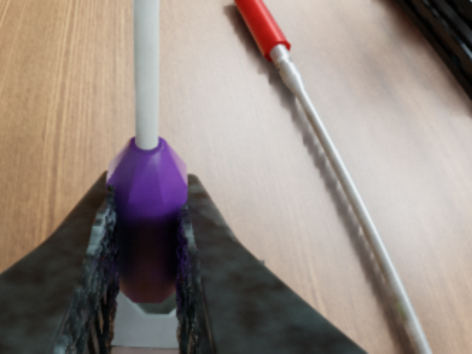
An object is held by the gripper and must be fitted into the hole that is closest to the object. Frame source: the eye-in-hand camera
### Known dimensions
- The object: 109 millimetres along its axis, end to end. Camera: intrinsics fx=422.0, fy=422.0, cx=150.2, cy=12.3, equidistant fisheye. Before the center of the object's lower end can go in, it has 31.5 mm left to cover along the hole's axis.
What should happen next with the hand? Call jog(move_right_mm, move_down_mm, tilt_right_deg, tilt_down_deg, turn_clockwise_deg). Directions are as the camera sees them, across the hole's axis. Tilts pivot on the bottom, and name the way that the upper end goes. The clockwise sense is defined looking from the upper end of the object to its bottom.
jog(4.5, -6.6, 3, 15, 0)
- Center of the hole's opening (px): (157, 290)
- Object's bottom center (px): (148, 281)
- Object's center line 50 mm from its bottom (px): (146, 124)
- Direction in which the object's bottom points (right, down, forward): [0.00, 0.93, 0.36]
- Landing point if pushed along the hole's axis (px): (143, 309)
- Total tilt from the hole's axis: 16°
